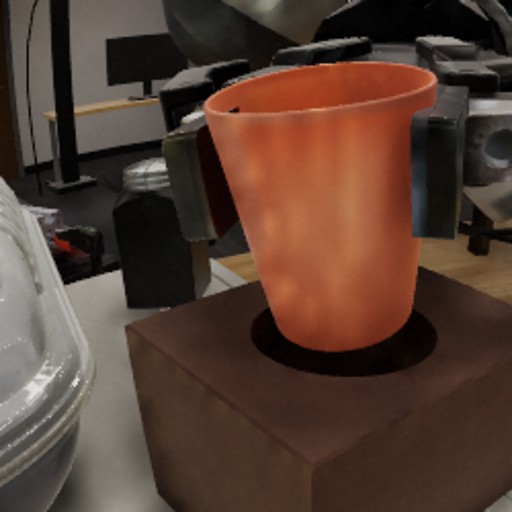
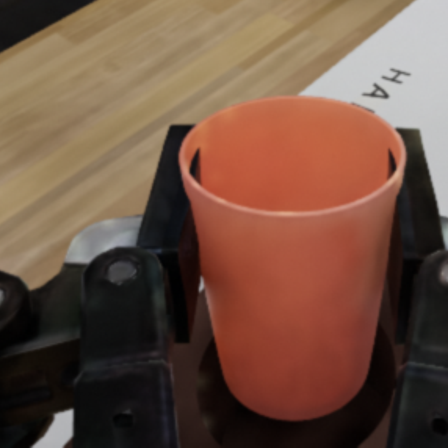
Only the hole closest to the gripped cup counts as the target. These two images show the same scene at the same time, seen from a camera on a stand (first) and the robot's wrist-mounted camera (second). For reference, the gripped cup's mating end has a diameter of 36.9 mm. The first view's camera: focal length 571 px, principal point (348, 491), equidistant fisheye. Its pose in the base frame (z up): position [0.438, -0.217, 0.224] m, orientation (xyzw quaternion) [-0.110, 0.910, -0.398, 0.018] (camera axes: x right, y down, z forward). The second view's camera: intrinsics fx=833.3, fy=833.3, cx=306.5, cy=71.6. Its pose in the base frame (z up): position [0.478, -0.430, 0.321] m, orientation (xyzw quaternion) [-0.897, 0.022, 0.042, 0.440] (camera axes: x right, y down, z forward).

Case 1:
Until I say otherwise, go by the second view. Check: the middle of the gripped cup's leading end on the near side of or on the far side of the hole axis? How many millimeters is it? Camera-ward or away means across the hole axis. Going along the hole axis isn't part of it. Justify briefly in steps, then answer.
The second view: leading end at (296, 365), hole at (295, 371)
The first view: leading end at (343, 312), hole at (344, 328)
Let g be the gap along the axis, d the offset away from the second view's camera, and s the offset to the right in the second view
s ≈ 0.4 mm
In the second view it looks 1.2 mm out along the axis: 0.54 g + 0.84 d = 1.2
In the first view it looks 3.5 mm out along the axis: 0.89 g - 0.45 d + 0.01 s = 3.5
Solving: g = 3.5 mm, d = -0.8 mm
Answer: near side, 0.8 mm
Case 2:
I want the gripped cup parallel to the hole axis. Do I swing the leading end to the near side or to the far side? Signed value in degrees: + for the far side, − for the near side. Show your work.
Leading end at (296, 365)
50 mm back along its center line: (293, 157)
If it were straight, that would be at (265, 196)
The difference has a component of 38.2 px to the far side
At about 4.02 px/mm, that's 38.2 / 4.02 = 9.5 mm
Its back end leans asin(9.5 / 50) = 11° that way, so its leading end points to the near side
Answer: 11
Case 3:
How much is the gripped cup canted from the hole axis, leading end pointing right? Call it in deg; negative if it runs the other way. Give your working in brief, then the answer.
Leading end at (296, 365)
50 mm back along its center line: (293, 157)
If it were straight, that would be at (265, 196)
The difference has a component of 34.9 px right
At about 5.72 px/mm, that's 34.9 / 5.72 = 6.1 mm
Its back end leans asin(6.1 / 50) = 7° that way, so its leading end points left
Answer: -7
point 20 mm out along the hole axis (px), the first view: (349, 244)
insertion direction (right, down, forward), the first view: [-0.05, 0.73, 0.68]
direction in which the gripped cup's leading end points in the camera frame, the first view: [0.08, 0.59, 0.80]
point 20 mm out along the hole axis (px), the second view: (285, 313)
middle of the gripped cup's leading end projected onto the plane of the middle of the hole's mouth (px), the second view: (298, 374)
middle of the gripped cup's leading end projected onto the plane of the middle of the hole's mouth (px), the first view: (343, 326)
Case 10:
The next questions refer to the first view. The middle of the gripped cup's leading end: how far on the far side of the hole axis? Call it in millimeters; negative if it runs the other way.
0.9
